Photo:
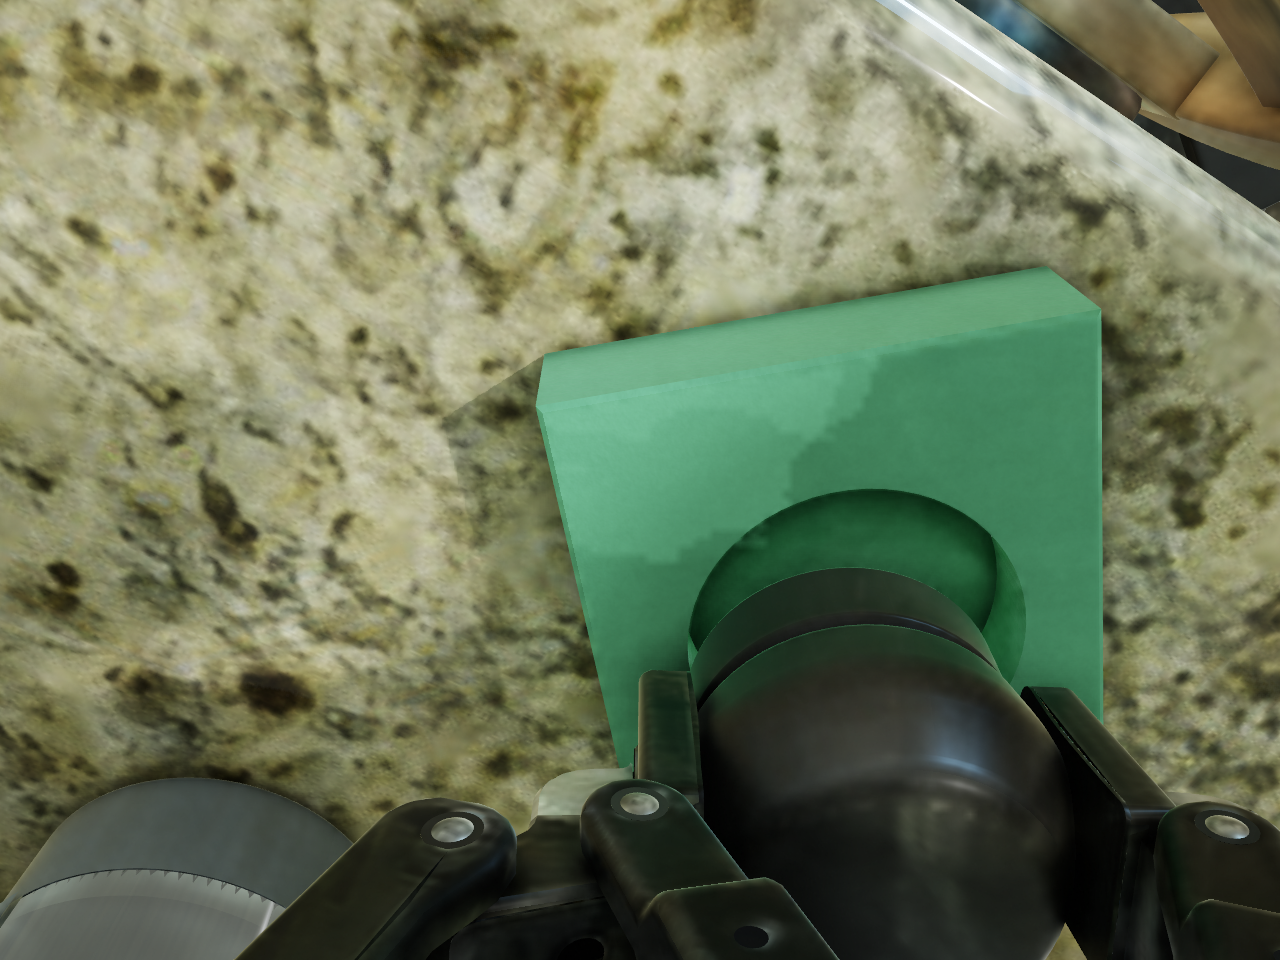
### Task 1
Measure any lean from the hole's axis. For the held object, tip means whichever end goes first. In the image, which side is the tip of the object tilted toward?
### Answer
Right
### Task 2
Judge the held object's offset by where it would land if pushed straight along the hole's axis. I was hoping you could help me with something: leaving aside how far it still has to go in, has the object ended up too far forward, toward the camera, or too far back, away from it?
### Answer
back
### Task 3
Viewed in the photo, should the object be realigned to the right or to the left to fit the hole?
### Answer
Right
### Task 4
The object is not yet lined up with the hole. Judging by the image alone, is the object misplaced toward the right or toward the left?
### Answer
Toward the left
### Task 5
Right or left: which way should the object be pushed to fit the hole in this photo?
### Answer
It should be pushed to the right.
